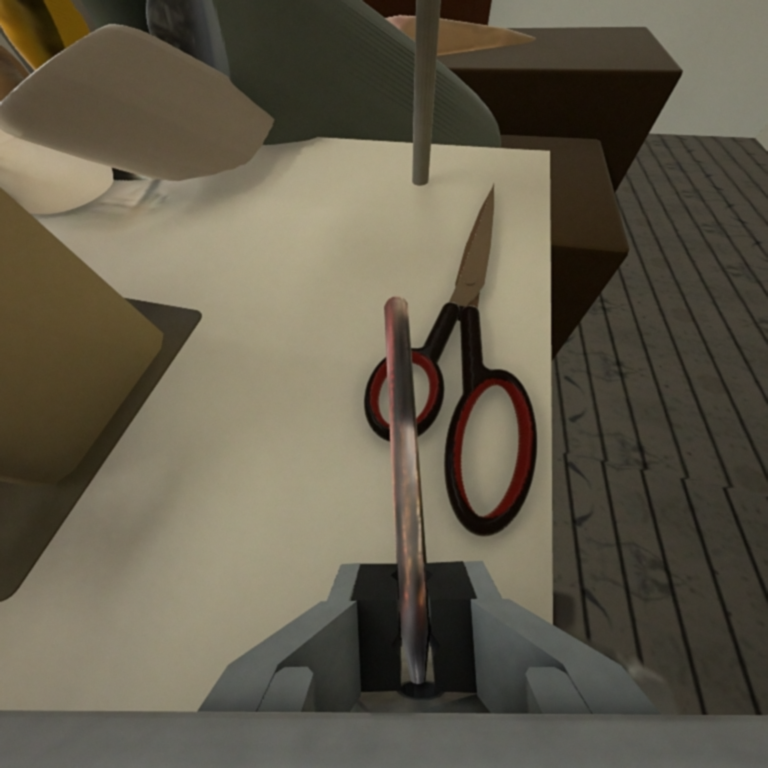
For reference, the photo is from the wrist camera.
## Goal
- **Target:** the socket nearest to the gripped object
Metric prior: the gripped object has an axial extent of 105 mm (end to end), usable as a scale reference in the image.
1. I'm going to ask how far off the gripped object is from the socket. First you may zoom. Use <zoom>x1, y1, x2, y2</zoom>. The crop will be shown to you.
<zoom>320, 530, 530, 740</zoom>
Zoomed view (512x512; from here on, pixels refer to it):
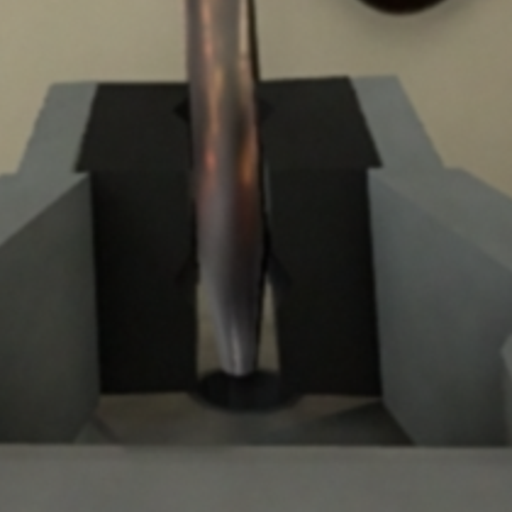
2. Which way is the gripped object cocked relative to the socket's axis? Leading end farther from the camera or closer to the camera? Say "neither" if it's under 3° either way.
Farther
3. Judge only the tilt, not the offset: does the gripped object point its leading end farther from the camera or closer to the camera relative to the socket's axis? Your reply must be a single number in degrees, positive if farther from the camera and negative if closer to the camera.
+7.7
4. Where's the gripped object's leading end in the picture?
[239, 364]
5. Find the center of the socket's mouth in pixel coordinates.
[244, 388]
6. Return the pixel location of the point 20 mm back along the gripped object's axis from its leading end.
[224, 119]
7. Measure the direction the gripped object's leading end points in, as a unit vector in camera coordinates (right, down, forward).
[0.04, 0.93, -0.36]
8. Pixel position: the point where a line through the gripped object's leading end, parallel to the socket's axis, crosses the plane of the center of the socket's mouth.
[240, 387]
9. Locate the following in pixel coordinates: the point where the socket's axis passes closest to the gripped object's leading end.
[242, 366]
